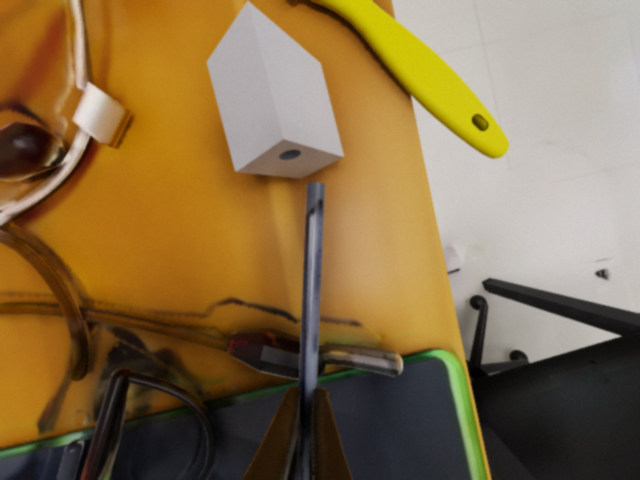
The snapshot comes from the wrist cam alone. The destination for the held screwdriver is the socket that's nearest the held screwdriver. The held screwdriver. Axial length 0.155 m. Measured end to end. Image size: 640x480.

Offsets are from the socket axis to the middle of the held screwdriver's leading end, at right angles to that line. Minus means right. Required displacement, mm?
6.7 mm
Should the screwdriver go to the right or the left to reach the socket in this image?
The left
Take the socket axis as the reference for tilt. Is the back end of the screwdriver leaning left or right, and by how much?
Left, 17°
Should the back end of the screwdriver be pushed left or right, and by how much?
Right, 17°
